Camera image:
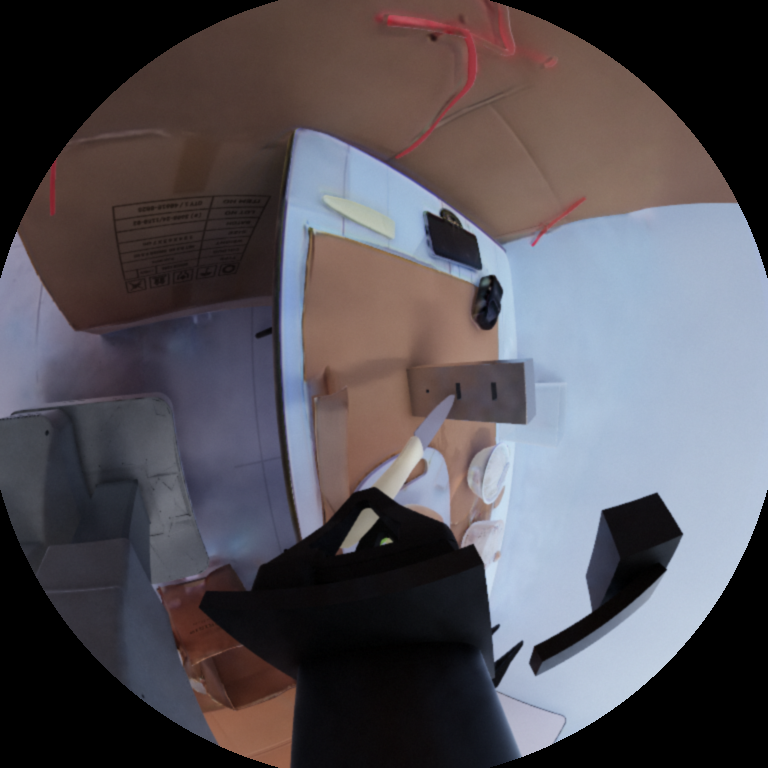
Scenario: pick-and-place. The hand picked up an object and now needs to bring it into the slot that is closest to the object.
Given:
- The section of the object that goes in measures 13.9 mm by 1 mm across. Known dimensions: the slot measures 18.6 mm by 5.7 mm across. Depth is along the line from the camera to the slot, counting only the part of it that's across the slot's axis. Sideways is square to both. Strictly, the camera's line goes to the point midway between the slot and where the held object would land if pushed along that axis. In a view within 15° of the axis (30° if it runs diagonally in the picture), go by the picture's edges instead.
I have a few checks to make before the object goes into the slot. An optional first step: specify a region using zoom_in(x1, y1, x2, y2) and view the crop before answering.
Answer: zoom_in(400, 350, 500, 450)
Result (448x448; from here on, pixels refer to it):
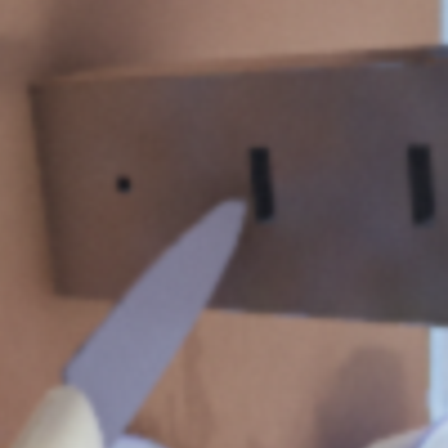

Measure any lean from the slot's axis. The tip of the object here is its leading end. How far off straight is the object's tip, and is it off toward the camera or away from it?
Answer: 9.8°, away from the camera

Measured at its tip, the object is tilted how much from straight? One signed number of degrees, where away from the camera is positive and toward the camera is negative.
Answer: +9.8°

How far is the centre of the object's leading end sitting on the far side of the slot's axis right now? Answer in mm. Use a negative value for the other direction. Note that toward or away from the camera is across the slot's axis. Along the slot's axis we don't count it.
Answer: 3.5

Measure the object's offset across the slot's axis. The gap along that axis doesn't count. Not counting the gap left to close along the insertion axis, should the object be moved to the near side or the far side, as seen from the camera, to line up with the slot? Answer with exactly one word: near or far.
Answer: near

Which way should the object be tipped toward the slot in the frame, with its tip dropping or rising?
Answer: dropping

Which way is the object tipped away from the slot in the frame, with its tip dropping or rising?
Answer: rising

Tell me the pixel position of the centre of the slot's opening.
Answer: (261,186)

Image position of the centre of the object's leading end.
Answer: (243,204)

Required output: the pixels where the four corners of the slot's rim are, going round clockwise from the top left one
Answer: (247,147), (268,147), (275,224), (255,223)

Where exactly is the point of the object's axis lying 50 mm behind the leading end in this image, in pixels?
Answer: (175,296)

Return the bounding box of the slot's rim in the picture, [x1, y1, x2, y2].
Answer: [247, 147, 275, 224]

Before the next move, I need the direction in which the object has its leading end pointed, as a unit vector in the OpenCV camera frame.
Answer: [0.49, -0.34, 0.80]

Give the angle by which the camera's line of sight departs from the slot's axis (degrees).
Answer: 32.9 deg

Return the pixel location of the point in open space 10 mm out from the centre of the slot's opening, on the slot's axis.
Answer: (240,195)

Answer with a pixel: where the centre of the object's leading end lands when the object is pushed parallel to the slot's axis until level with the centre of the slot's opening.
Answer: (254,199)

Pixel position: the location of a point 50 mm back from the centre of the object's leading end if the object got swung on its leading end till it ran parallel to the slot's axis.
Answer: (118,257)
